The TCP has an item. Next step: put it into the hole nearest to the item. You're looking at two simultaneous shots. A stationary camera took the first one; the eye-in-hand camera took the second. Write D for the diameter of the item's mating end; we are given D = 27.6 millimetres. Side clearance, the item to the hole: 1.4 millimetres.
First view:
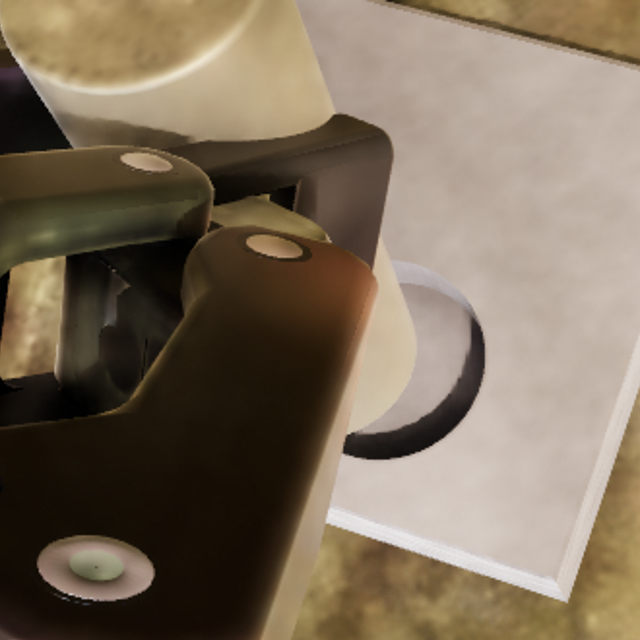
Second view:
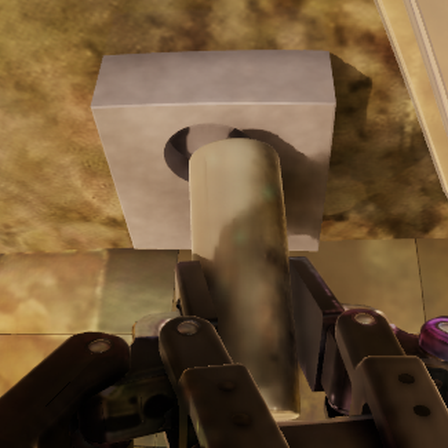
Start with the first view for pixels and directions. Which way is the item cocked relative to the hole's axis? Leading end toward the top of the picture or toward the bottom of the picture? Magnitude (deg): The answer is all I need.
Down, 12 degrees
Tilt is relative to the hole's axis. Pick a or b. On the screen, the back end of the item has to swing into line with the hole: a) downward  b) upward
a
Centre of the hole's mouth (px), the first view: (381, 358)
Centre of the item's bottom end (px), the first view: (323, 355)
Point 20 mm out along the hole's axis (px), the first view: (353, 316)
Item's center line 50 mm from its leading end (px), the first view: (218, 147)
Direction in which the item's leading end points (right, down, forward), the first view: [0.15, 0.40, 0.90]
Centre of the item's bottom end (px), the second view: (233, 160)
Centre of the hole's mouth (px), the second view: (212, 156)
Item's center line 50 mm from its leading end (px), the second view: (244, 319)
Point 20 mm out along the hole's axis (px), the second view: (208, 207)
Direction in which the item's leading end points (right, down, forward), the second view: [-0.01, -0.94, 0.34]
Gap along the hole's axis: 4.3 mm
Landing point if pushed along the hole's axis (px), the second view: (234, 150)
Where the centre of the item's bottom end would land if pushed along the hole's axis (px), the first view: (329, 364)
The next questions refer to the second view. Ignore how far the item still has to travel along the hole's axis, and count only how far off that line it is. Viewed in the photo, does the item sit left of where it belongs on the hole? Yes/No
No
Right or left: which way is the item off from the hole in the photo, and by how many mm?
Right, 6.8 mm
